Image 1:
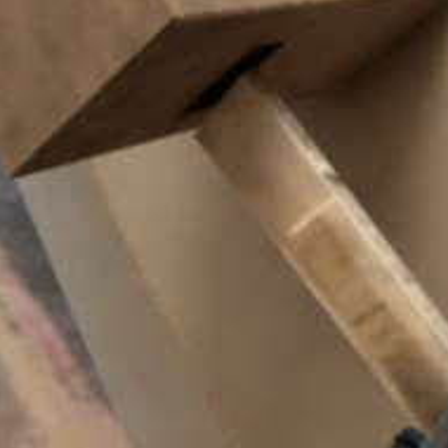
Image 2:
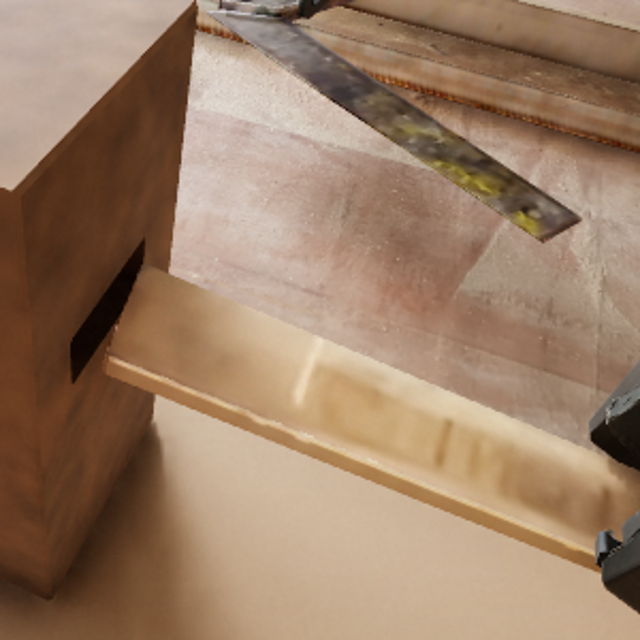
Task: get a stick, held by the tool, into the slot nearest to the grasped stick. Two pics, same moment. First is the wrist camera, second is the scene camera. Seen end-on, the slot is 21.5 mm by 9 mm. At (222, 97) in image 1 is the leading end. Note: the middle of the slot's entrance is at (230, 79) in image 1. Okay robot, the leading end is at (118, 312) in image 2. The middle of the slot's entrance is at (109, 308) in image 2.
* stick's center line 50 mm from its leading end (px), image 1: (411, 341)
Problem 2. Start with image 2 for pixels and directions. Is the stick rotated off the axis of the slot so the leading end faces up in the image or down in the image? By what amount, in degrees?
up, 1°
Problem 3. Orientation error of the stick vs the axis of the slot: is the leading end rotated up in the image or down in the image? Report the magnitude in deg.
up, 1°
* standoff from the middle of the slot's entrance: 2 mm
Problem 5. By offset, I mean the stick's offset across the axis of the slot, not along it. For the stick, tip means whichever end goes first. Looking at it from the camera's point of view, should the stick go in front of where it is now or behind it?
behind
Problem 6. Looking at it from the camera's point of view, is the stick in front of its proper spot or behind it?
front
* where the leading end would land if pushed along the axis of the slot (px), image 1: (216, 87)
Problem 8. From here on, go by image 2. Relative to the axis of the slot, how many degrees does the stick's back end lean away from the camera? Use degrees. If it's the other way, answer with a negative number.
7
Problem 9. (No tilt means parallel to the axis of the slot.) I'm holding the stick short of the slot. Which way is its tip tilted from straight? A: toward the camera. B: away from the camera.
A
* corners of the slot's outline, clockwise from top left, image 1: (174, 117), (254, 46), (287, 40), (209, 109)
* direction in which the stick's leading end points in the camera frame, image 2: [-0.93, -0.37, 0.09]
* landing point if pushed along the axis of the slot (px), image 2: (104, 306)
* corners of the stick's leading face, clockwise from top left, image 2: (143, 260), (138, 280), (91, 367), (94, 348)
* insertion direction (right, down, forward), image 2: [-0.91, -0.34, 0.21]
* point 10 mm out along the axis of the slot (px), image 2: (179, 335)
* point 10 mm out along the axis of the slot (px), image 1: (260, 129)
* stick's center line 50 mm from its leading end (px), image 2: (497, 463)
